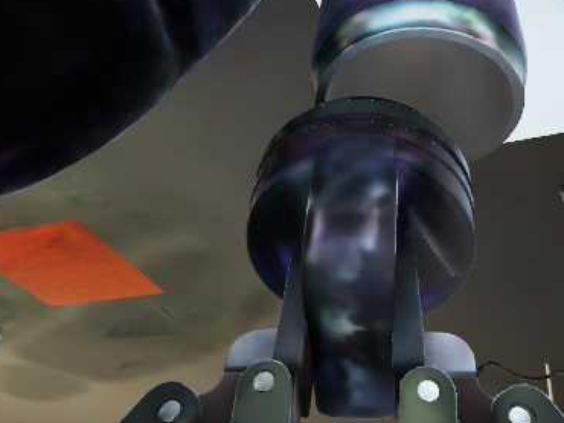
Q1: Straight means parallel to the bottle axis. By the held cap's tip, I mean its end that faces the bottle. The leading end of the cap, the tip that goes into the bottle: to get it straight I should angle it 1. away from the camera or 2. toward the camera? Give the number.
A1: 2
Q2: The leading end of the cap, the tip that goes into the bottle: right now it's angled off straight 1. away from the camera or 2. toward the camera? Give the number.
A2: 1
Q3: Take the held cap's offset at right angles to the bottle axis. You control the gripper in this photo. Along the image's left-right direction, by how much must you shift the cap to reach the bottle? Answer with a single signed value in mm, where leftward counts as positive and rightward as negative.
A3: -20 mm
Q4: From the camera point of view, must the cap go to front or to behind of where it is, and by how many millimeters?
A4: To front, 19 mm
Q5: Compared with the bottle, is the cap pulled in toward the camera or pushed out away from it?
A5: Pushed out
